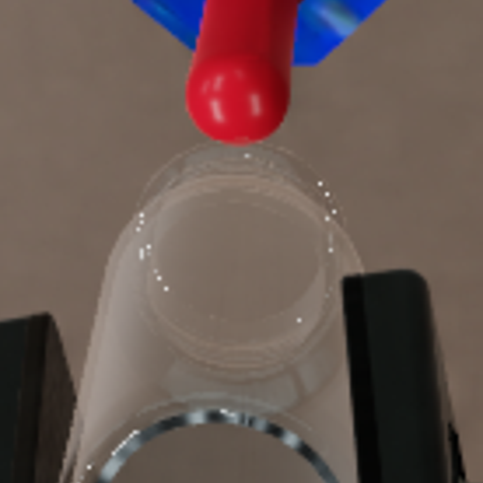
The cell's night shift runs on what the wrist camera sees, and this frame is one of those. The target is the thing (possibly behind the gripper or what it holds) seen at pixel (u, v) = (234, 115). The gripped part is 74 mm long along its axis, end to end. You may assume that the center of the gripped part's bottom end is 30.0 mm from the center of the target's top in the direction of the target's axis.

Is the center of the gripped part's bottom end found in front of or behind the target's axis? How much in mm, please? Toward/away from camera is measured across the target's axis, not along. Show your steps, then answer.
Leading end at [238, 239], target at [234, 115]
Gap along the axis ≈ 30.0 mm
Pushed straight on, it lands at [258, 103]
Its miss has a component of 15.8 px toward the viewer
Scale that way ≈ 7.24 px/mm
Offset = 15.8 / 7.24 = 2.2 mm
Final answer: 2.2 mm in front

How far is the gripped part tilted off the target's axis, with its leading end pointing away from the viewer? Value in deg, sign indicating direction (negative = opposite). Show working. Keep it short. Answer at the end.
If it were straight, the gripped part would be seen about 33° from end-on
It's seen about 20° from end-on
Its rear end leans 33 - 20 = 13° toward the viewer, so its leading end points away from the viewer
Final answer: 13

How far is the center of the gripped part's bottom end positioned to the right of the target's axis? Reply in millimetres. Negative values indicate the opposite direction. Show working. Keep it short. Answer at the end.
Leading end at [238, 239], target at [234, 115]
Gap along the axis ≈ 30.0 mm
Pushed straight on, it lands at [258, 103]
Its miss has a component of 21.6 px to the right
Scale that way ≈ 8.38 px/mm
Offset = 21.6 / 8.38 = 2.6 mm
Final answer: 2.6

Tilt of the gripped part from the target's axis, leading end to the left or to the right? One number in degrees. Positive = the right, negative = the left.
-1

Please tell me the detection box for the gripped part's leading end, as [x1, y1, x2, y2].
[132, 136, 346, 340]

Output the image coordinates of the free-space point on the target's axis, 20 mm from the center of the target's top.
[220, 203]

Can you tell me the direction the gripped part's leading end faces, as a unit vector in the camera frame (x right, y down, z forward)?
[0.13, -0.17, 0.98]

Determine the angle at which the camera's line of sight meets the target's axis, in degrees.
30

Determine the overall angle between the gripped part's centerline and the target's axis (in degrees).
13
